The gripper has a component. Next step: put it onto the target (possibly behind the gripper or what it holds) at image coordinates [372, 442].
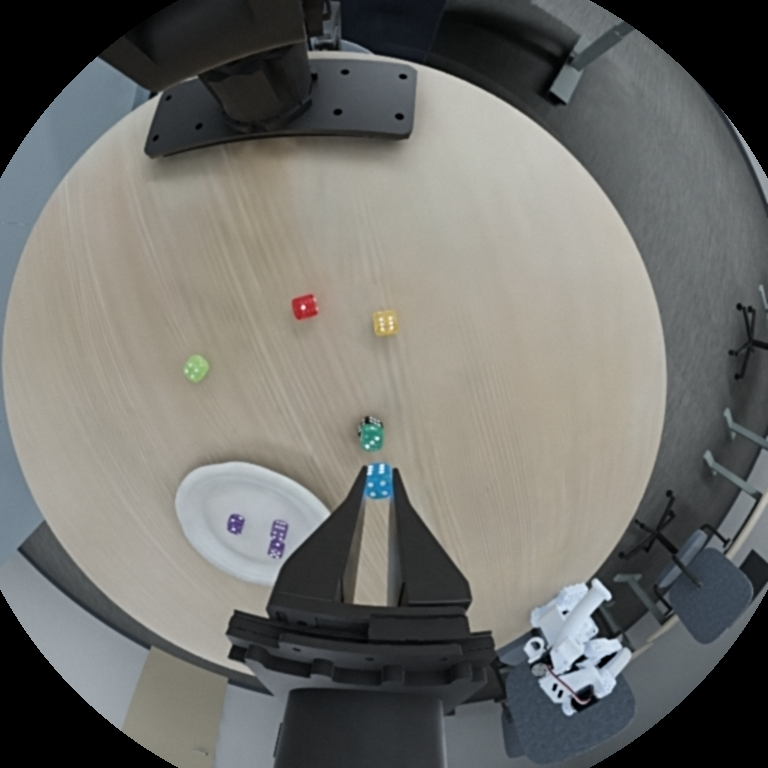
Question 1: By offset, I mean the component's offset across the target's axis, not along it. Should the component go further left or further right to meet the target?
left

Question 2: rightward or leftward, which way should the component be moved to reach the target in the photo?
leftward

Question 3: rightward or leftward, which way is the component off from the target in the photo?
rightward

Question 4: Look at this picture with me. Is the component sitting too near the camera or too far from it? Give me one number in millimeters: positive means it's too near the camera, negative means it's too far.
+2 mm

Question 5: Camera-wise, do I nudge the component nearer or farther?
farther

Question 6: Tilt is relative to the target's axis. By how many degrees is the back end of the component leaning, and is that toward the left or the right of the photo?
6.5°, toward the left.

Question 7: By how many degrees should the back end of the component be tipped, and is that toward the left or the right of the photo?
6.5°, toward the right.
